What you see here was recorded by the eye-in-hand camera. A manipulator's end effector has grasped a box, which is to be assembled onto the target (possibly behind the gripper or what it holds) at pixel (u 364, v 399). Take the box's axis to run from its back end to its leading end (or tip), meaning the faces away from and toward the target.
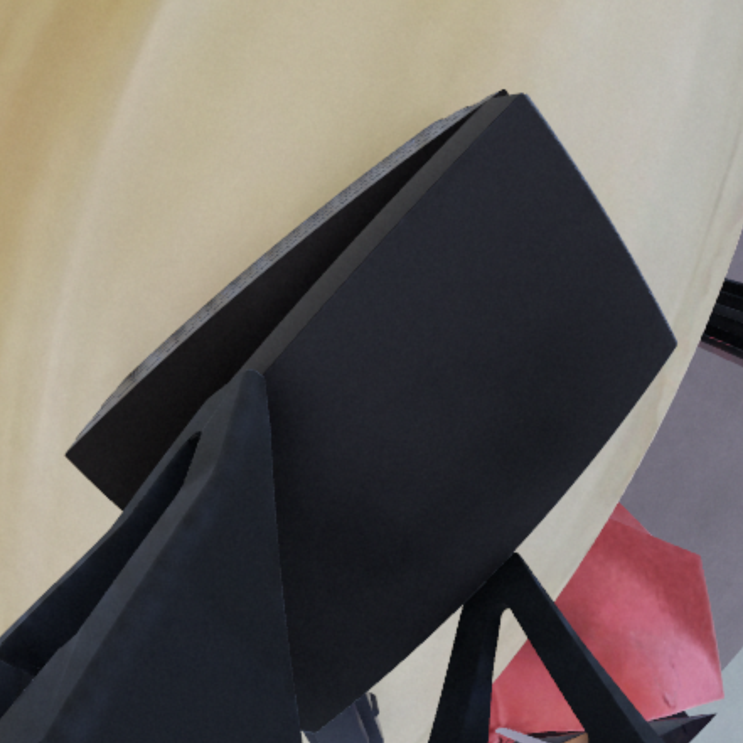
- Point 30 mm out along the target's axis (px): (381, 452)
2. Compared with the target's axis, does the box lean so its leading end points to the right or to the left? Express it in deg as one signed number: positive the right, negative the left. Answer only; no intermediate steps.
-11
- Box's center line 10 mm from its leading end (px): (391, 499)
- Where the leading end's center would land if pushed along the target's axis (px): (364, 436)
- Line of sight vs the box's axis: 38 degrees
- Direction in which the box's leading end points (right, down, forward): [-0.38, -0.25, 0.89]
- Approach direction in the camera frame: [-0.19, -0.24, 0.95]
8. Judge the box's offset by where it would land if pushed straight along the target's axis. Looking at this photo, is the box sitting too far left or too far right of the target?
It's sitting too far left.
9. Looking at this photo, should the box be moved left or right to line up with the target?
It should be moved right.
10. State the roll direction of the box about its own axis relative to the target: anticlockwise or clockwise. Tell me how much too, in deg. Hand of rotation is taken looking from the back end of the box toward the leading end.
8 degrees anticlockwise
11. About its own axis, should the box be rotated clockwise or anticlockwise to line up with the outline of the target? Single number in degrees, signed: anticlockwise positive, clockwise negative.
-8
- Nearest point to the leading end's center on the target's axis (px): (376, 436)
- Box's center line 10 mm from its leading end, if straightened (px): (382, 500)
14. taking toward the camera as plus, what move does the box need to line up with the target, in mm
+11.0 mm
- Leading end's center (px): (376, 477)
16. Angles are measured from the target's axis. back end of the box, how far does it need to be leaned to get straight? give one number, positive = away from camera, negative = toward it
-4°
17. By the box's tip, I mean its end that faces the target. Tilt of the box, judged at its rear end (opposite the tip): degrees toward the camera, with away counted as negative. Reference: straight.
-4°
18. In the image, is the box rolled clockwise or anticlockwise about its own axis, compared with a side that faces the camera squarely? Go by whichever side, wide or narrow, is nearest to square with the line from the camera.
Anticlockwise
